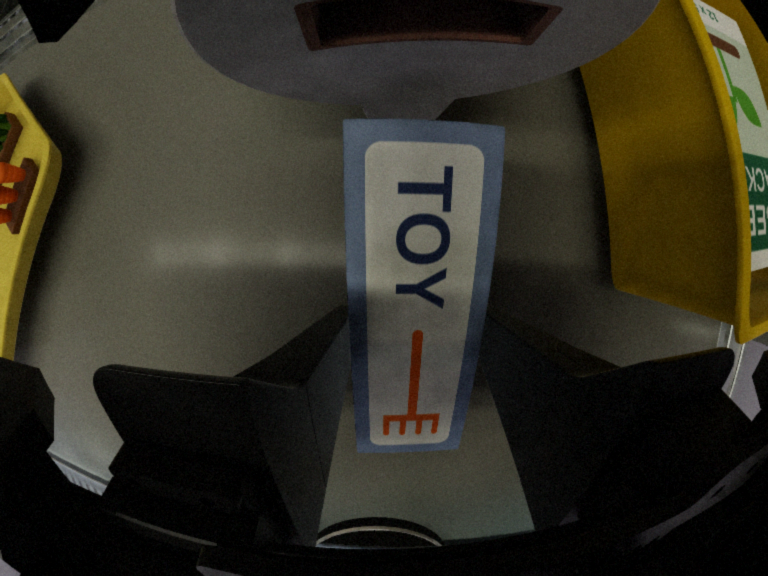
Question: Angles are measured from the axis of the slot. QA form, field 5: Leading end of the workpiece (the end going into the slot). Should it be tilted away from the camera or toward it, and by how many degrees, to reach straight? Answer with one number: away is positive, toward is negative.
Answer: 15.0°

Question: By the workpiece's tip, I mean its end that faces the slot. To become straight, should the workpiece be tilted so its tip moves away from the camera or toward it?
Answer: It should be tilted so its tip moves away from the camera.

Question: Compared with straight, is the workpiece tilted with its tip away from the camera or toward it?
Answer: It's tilted with its tip toward the camera.

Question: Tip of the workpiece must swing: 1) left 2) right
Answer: 1

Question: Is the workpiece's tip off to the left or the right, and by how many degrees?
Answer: The right, 9.8°

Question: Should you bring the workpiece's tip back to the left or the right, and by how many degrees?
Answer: The left, 9.8°

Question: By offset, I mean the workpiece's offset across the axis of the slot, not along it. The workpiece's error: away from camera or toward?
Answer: Away from the camera.

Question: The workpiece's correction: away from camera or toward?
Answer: Toward the camera.

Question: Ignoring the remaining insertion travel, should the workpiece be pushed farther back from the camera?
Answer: No.

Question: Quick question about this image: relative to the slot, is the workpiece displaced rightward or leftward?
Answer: It's displaced leftward.

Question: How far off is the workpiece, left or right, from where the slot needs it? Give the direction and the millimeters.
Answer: 6 mm left

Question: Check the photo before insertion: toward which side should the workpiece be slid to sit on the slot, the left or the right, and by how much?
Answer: The right, 6 mm
